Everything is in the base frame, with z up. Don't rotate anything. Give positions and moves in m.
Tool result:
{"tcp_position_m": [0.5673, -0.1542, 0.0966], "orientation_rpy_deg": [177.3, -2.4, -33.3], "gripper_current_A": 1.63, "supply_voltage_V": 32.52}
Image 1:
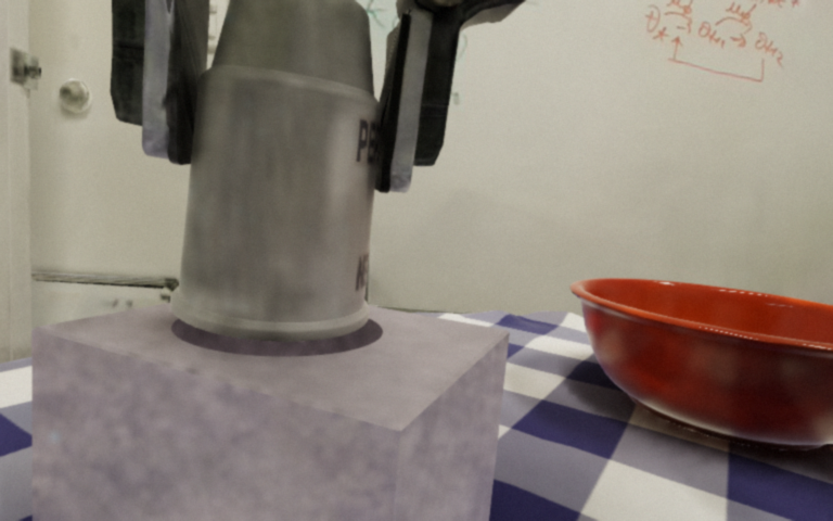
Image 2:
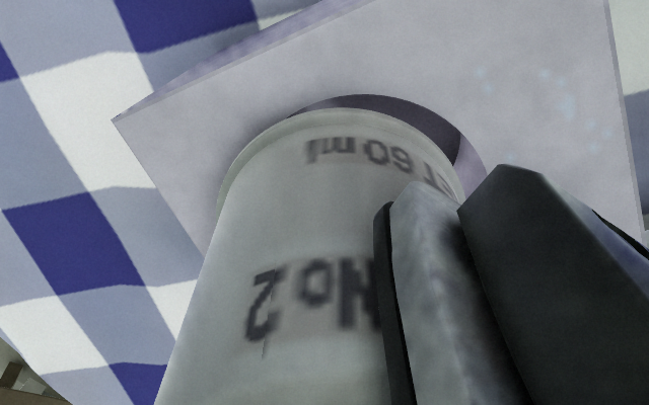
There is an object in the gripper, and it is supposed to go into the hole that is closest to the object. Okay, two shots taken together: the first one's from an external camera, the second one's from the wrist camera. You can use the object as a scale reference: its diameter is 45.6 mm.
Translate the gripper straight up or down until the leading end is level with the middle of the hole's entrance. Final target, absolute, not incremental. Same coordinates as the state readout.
[0.5673, -0.1542, 0.0933]
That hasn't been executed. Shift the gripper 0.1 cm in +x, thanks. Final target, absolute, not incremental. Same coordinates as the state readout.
[0.5683, -0.1542, 0.0966]
